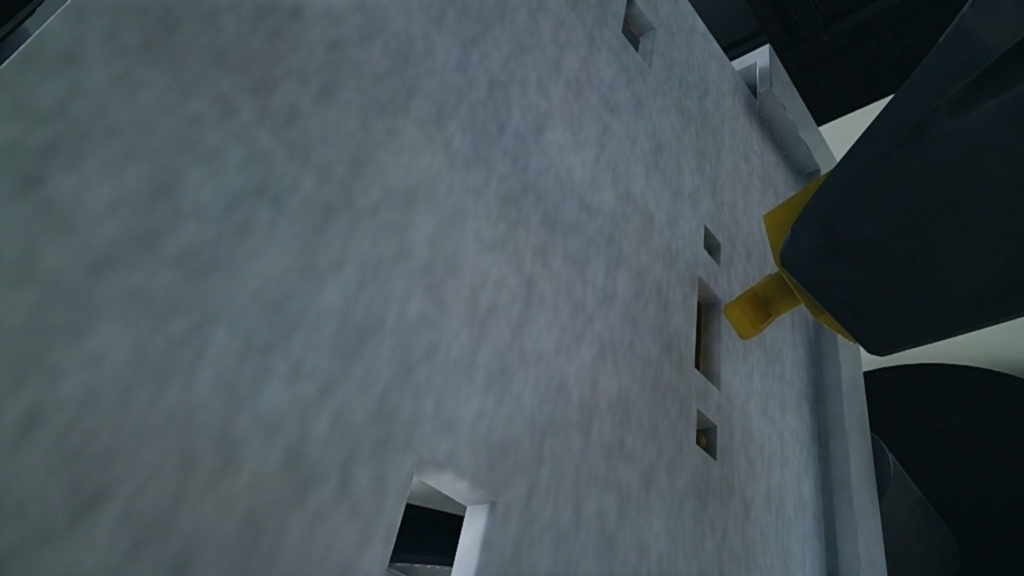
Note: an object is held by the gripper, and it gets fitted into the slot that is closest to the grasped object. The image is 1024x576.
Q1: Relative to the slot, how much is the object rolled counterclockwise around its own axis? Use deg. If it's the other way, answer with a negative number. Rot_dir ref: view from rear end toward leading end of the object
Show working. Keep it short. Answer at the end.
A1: Across its leading end, its midline runs from (738, 294) to (760, 327)
Matched to the slot, that would run from (736, 301) to (762, 319)
So it's rolled about 41° clockwise
=> -41
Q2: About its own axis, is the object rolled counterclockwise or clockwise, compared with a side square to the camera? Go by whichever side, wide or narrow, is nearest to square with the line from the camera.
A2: counterclockwise
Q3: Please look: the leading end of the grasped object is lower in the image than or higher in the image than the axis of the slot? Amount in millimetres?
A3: higher, 1.6 mm
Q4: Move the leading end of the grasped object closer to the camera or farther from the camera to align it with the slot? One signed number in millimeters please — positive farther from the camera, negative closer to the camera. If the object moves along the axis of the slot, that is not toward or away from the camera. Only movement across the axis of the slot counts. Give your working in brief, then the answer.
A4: Leading end at (749, 311), slot at (709, 331)
Gap along the axis ≈ 12.7 mm
Pushed straight in, it lands at (686, 329)
Its miss has a component of 21.2 px closer to the camera
Scale that way ≈ 2.23 px/mm
Offset = 21.2 / 2.23 = 9.5 mm
=> +9.5
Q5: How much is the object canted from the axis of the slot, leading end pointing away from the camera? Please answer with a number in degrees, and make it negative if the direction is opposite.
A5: +5
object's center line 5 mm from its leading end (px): (772, 297)
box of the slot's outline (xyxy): [696, 277, 721, 388]
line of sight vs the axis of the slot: 66 deg
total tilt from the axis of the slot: 14 deg
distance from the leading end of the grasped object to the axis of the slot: 9.6 mm
